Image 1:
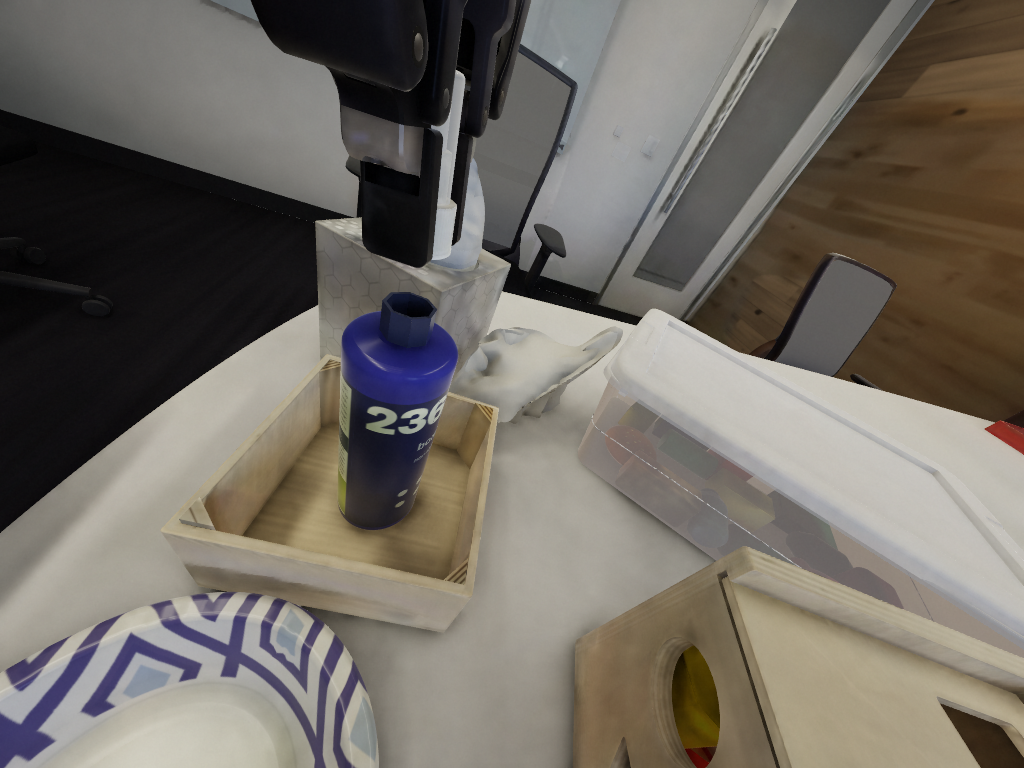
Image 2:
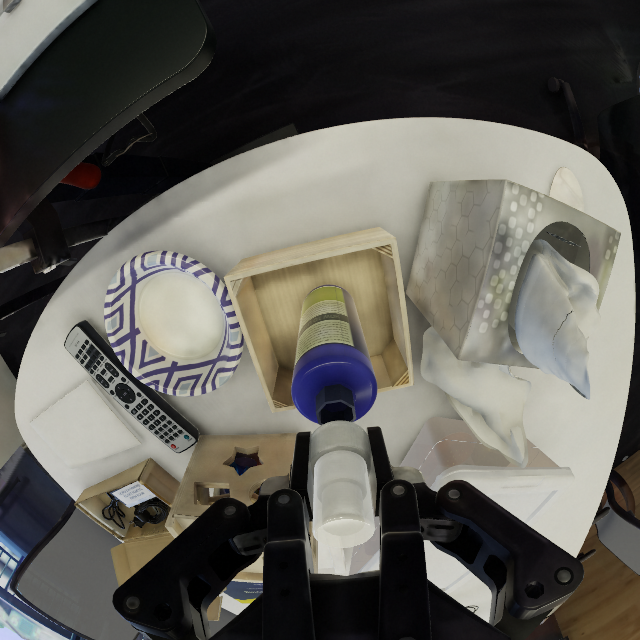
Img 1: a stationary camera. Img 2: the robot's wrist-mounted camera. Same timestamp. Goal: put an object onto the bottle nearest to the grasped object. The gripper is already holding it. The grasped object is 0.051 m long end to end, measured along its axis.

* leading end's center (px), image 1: (413, 244)
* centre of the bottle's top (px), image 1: (410, 304)
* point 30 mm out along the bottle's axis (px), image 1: (422, 233)
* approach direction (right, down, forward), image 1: [-0.33, 0.73, 0.60]
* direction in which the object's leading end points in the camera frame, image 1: [-0.26, 0.75, 0.61]
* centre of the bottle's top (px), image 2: (336, 415)
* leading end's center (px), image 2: (339, 443)
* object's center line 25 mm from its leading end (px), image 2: (341, 482)
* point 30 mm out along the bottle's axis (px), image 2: (339, 456)
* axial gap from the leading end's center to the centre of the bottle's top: 24.3 mm
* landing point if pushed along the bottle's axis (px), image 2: (336, 411)
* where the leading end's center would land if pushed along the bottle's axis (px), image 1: (404, 301)

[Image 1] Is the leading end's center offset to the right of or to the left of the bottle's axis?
left

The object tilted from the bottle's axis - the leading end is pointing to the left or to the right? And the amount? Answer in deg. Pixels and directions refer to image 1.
4 degrees right

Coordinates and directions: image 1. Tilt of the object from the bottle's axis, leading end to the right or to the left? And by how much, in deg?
4 degrees right

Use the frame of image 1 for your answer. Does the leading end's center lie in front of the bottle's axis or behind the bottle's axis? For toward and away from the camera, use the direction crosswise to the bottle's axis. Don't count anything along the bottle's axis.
behind

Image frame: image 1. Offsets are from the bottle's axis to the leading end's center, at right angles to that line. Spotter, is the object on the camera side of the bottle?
No
